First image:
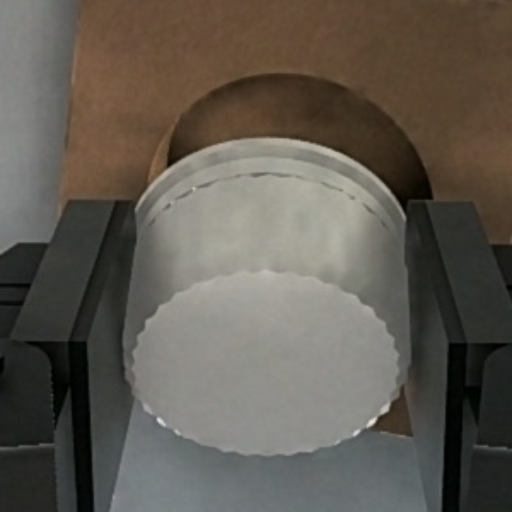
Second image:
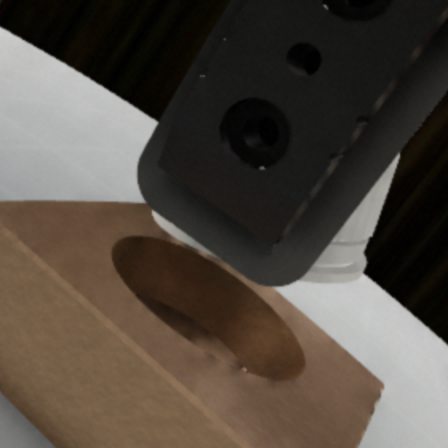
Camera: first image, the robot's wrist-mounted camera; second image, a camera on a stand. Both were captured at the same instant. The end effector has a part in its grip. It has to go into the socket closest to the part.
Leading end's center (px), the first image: (270, 253)
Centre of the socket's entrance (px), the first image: (289, 212)
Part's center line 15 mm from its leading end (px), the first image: (268, 346)
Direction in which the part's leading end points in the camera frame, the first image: [0.01, -0.57, 0.82]
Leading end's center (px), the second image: (259, 233)
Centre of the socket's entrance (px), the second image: (212, 300)
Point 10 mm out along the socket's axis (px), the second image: (251, 247)
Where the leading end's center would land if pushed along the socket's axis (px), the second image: (212, 298)
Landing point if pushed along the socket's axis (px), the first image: (285, 214)
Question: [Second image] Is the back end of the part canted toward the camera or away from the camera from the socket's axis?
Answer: Toward
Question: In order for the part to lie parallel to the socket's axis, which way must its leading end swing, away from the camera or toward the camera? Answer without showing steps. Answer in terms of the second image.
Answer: Toward
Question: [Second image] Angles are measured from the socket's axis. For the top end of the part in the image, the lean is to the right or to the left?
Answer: left
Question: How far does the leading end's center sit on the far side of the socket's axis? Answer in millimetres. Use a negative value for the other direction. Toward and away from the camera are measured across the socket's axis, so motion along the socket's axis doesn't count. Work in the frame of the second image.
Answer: 1
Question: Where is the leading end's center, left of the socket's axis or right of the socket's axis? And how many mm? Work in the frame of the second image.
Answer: 0 mm
